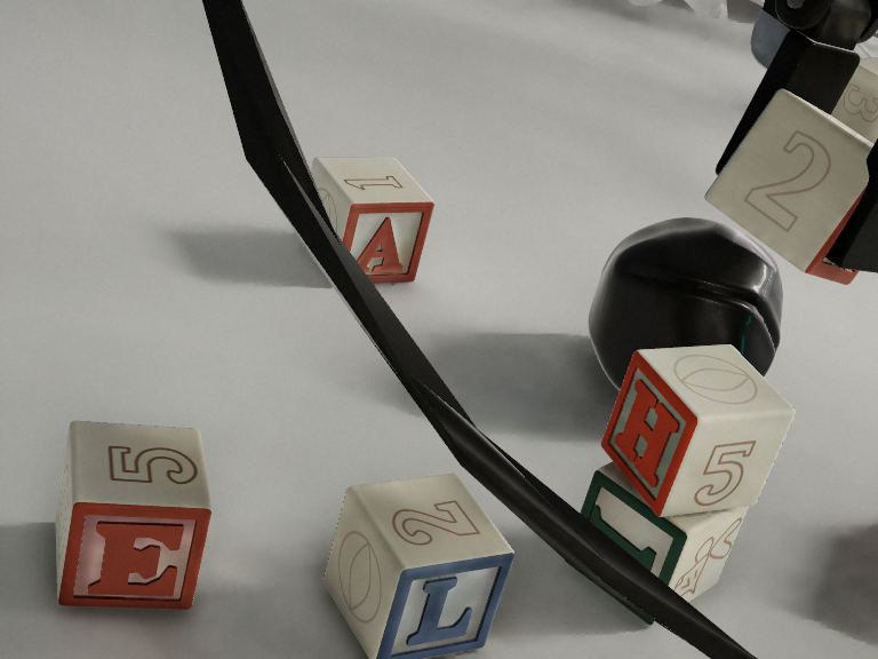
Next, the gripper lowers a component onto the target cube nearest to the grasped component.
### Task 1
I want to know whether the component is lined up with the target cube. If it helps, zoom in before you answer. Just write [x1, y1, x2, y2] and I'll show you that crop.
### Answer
[368, 0, 878, 510]
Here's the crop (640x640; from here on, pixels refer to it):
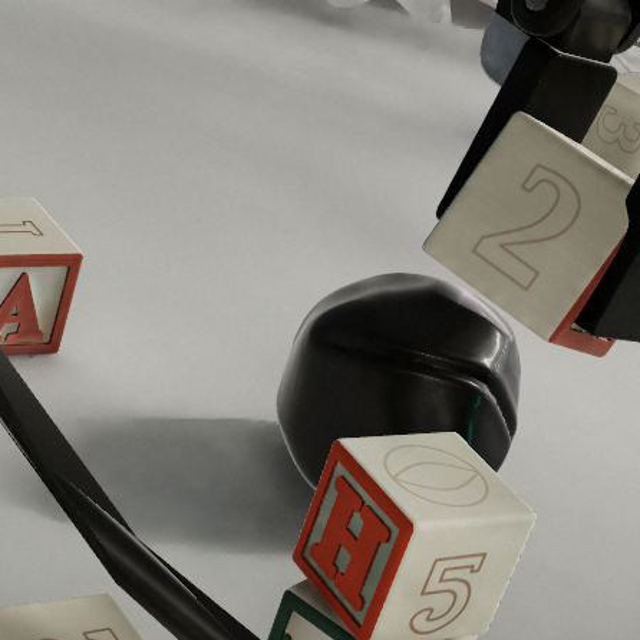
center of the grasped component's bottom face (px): [511, 305]
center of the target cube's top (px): [436, 475]
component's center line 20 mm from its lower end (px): [575, 214]
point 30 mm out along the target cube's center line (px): [487, 343]
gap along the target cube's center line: 40 mm
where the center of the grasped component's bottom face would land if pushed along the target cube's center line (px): [442, 480]
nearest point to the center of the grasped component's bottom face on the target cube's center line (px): [504, 300]

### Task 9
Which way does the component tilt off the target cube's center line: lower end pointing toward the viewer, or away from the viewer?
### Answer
toward

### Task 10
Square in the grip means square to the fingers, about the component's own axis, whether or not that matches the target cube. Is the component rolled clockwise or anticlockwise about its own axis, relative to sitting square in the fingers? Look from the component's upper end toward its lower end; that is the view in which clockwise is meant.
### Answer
anticlockwise

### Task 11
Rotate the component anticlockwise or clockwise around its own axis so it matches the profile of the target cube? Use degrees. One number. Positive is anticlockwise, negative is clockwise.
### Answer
-20

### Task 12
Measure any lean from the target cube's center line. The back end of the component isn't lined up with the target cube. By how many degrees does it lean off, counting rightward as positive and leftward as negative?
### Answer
+14°

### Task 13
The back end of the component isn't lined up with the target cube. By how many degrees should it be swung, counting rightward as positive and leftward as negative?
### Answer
-14°

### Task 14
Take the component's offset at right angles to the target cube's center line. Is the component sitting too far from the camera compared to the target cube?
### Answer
No

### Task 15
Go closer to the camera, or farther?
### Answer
Farther.

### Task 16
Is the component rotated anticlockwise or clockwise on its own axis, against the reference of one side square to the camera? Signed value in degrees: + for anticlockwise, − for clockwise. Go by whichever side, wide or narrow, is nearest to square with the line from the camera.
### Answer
-21

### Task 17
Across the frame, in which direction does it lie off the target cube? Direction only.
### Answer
right
